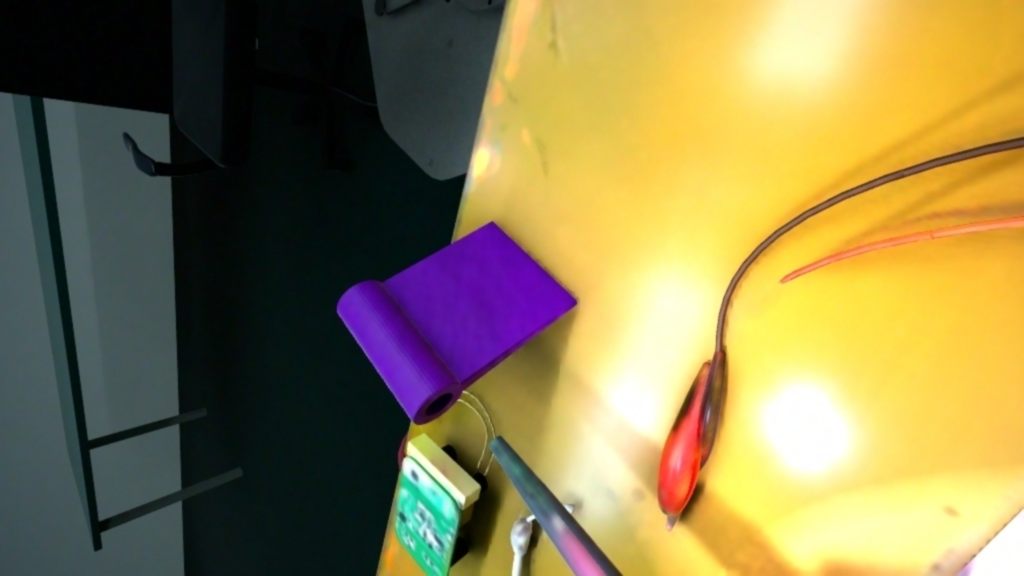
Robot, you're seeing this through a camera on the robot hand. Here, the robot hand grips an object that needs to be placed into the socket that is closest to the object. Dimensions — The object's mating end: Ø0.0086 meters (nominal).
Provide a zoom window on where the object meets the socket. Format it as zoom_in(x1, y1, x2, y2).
zoom_in(360, 300, 580, 520)
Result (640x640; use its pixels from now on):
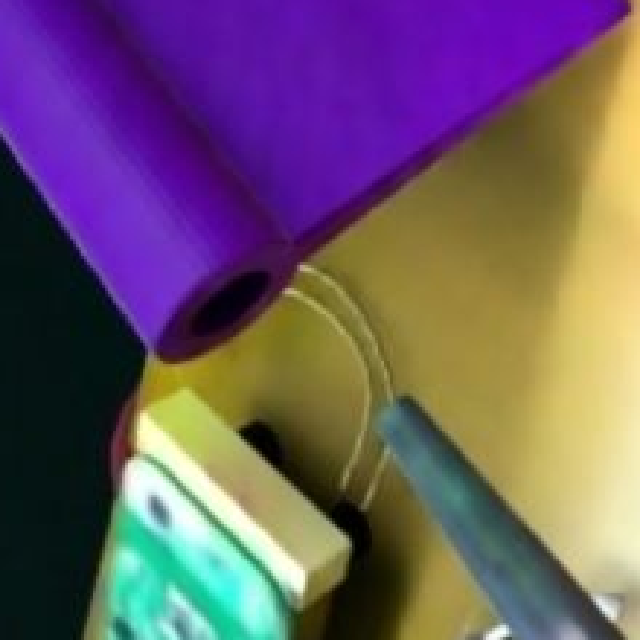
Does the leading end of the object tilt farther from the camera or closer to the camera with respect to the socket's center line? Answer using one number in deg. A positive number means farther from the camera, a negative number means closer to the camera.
6
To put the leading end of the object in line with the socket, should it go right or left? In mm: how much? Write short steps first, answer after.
Leading end at (392, 411), socket at (230, 304)
Gap along the axis ≈ 20.6 mm
Pushed straight in, it lands at (285, 272)
Its miss has a component of 63.3 px right
Scale that way ≈ 8.9 px/mm
Offset = 63.3 / 8.9 = 7.1 mm
=> left, 7.1 mm
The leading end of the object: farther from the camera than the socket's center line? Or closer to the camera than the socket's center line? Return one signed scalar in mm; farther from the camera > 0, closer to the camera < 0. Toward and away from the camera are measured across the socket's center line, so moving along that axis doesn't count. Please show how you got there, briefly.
Leading end at (392, 411), socket at (230, 304)
Gap along the axis ≈ 20.6 mm
Pushed straight in, it lands at (285, 272)
Its miss has a component of 9.9 px farther from the camera
Scale that way ≈ 3.06 px/mm
Offset = 9.9 / 3.06 = 3.2 mm
=> 3.2
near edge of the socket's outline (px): (218, 290)
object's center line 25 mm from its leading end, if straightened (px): (542, 603)
